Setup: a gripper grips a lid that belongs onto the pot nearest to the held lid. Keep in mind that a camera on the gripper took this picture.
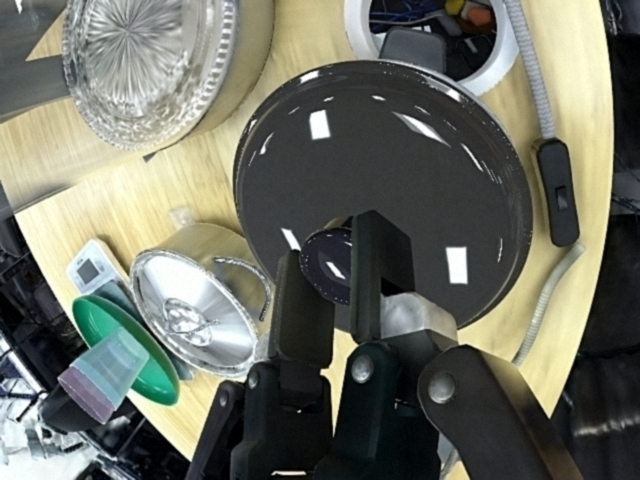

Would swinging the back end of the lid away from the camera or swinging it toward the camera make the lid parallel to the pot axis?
Toward

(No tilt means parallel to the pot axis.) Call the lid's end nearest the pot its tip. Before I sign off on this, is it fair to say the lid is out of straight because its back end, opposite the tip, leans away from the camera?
Yes

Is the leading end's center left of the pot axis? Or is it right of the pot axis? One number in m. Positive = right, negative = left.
-0.001
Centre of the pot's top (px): [374, 217]
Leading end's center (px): [367, 227]
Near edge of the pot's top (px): [432, 67]
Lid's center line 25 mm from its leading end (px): [344, 266]
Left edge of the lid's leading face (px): [235, 167]
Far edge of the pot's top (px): [331, 317]
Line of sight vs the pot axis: 27°
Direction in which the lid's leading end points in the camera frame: [0.40, -0.53, 0.74]
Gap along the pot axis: 0.010 m
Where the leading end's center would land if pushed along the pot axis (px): [371, 216]
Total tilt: 8°
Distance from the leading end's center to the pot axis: 0.001 m
